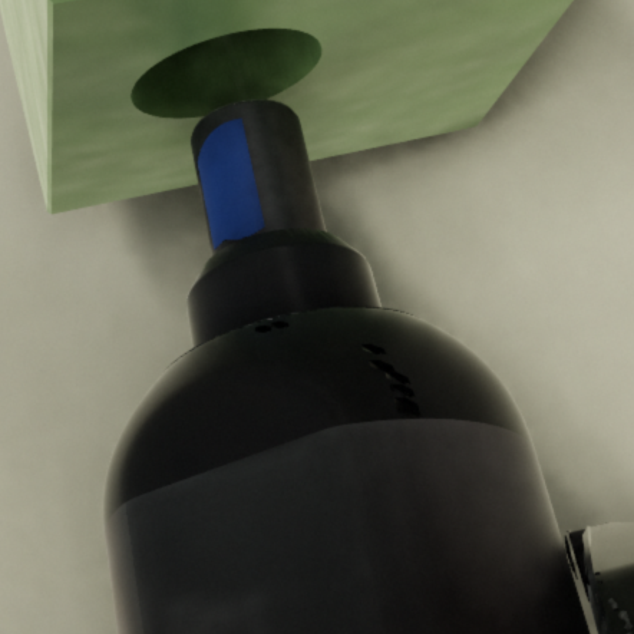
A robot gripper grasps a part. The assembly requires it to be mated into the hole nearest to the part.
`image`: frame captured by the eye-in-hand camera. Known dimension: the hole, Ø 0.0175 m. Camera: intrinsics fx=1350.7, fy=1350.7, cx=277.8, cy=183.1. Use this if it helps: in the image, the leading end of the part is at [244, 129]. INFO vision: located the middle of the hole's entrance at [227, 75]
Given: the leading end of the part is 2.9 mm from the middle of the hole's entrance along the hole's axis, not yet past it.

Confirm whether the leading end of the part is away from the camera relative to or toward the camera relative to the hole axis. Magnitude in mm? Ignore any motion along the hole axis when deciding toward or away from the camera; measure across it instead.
Away, 7 mm
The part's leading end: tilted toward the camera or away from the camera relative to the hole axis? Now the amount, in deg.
Away, 12.3°
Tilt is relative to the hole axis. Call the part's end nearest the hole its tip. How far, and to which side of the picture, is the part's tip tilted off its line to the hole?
3.3° to the right
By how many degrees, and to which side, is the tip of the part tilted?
3.3° to the right
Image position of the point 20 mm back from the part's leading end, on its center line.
[286, 322]
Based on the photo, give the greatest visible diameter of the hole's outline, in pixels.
197 px
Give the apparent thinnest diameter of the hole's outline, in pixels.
75 px
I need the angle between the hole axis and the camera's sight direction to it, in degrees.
67.8°
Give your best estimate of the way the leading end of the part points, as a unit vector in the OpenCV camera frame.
[-0.19, -0.85, 0.49]
